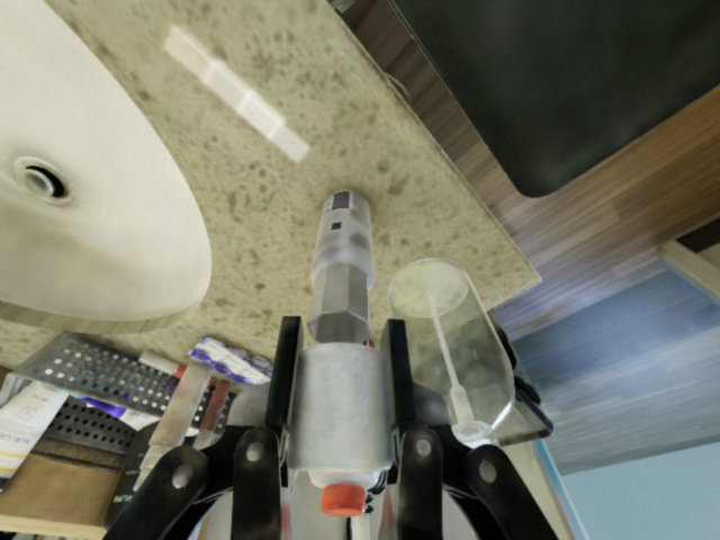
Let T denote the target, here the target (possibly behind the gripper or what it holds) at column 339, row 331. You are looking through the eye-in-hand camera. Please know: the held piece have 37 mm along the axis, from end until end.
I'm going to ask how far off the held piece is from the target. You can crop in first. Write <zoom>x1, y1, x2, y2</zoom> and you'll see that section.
<zoom>170, 200, 490, 520</zoom>
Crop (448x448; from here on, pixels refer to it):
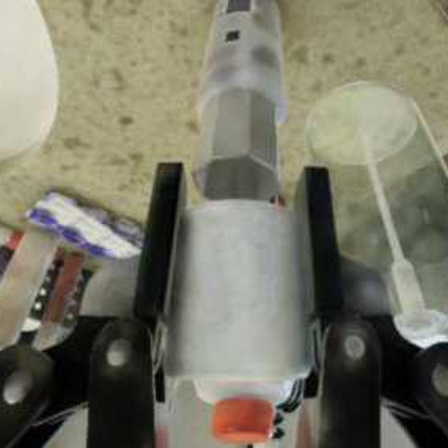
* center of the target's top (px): (237, 183)
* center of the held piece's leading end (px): (240, 221)
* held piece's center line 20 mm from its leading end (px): (237, 298)
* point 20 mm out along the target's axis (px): (233, 238)
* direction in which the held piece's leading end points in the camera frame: [0.00, -0.79, 0.61]
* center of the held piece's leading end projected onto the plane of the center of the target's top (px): (243, 170)
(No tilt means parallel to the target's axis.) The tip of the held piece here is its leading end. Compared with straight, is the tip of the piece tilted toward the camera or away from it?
The tip is tilted 13° toward the camera.
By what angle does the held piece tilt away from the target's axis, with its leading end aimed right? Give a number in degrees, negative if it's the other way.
-1
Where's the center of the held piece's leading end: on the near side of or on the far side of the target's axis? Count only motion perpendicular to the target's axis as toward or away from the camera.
near side
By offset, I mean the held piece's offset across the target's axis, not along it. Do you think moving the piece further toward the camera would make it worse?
Yes
